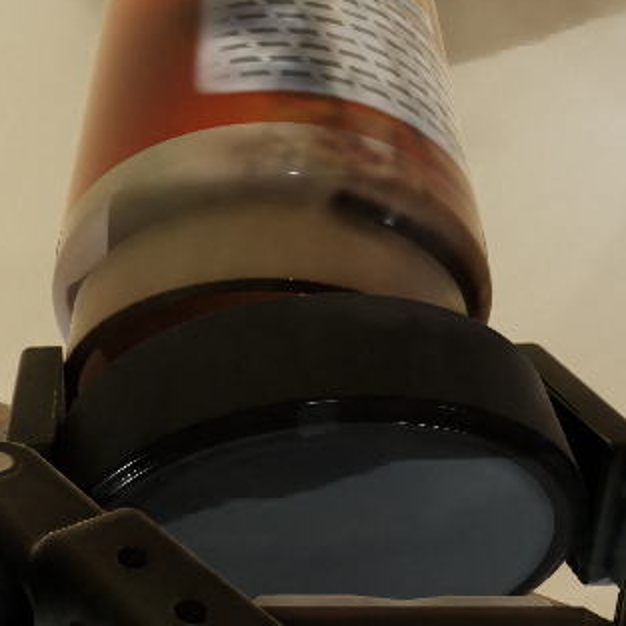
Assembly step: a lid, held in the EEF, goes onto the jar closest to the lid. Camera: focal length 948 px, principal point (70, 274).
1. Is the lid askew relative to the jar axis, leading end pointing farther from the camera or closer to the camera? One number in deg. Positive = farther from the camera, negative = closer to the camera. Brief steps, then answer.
Leading end at (293, 456)
10 mm back along its center line: (304, 513)
If it were straight, that would be at (294, 515)
The difference has a component of 1.2 px closer to the camera
At about 3.29 px/mm, that's 1.2 / 3.29 = 0.4 mm
Its tail end leans asin(0.4 / 10) = 2° that way, so its leading end points farther from the camera
=> +2

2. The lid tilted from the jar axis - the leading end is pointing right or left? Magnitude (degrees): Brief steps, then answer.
Leading end at (293, 456)
10 mm back along its center line: (304, 513)
If it were straight, that would be at (294, 515)
The difference has a component of 9.7 px right
At about 6.96 px/mm, that's 9.7 / 6.96 = 1.4 mm
Its tail end leans asin(1.4 / 10) = 8° that way, so its leading end points left
=> left, 8°

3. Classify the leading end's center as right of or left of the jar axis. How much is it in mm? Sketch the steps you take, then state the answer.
Leading end at (293, 456), jar at (262, 414)
Gap along the axis ≈ 8.1 mm
Pushed straight on, it lands at (292, 413)
Its miss has a component of 30.1 px right
Scale that way ≈ 6.34 px/mm
Offset = 30.1 / 6.34 = 4.7 mm
=> right, 4.7 mm
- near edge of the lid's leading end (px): (293, 293)
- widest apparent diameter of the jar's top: 419 px
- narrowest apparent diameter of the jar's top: 235 px
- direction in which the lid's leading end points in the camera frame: [0.00, -0.71, 0.71]
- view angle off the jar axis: 56°
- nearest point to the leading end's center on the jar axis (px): (262, 457)
